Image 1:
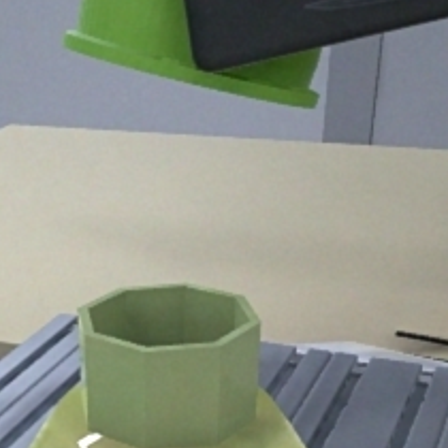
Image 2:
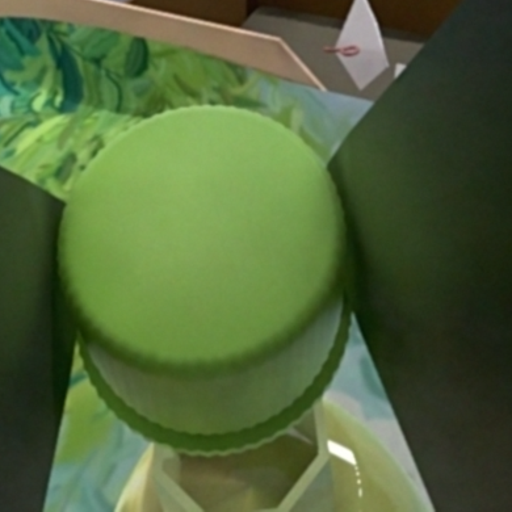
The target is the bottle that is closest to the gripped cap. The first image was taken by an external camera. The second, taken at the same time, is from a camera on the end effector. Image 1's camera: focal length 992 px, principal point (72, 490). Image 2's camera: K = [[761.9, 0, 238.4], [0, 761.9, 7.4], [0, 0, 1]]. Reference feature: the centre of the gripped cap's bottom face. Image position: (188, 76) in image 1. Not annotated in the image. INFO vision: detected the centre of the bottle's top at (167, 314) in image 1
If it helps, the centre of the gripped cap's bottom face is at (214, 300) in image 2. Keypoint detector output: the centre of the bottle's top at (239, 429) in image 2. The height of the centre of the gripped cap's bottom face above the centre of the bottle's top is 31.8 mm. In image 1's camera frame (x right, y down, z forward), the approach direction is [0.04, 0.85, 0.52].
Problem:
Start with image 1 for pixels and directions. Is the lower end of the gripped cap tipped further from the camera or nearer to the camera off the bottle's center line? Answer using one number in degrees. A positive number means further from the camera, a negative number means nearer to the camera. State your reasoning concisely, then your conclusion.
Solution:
If it were straight, the gripped cap would be seen about 81° from end-on
It's seen about 87° from end-on
Its tail end leans 87 - 81 = 6° further from the camera, so its lower end points nearer to the camera
=> -6

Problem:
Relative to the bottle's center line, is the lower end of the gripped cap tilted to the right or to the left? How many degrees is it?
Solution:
14° left

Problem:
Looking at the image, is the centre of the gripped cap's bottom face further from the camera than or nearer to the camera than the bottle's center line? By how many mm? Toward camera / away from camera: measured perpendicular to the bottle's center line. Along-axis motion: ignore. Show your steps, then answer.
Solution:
Image 1: lower end at (188, 76), bottle at (167, 314)
Image 2: lower end at (214, 300), bottle at (239, 429)
Let g be the gap along the axis, d the offset away from image 1's camera, and s the offset to the right in image 1
s ≈ 2.5 mm
In image 1 it looks 30.0 mm out along the axis: 0.93 g + 0.37 d = 30.0
In image 2 it looks 0.1 mm across the axis (right is positive): 0.94 d - 0.33 s = 0.1
Solving: g = 31.9 mm, d = 1.0 mm
=> 1.0 mm further
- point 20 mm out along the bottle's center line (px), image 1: (168, 172)
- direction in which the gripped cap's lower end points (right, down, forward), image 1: [-0.21, 0.87, 0.44]
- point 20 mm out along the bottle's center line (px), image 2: (222, 342)
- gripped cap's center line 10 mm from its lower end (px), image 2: (208, 262)
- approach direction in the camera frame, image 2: [0.12, 0.85, 0.51]
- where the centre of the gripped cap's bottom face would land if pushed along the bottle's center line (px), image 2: (244, 447)
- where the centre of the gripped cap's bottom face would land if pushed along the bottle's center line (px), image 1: (184, 311)
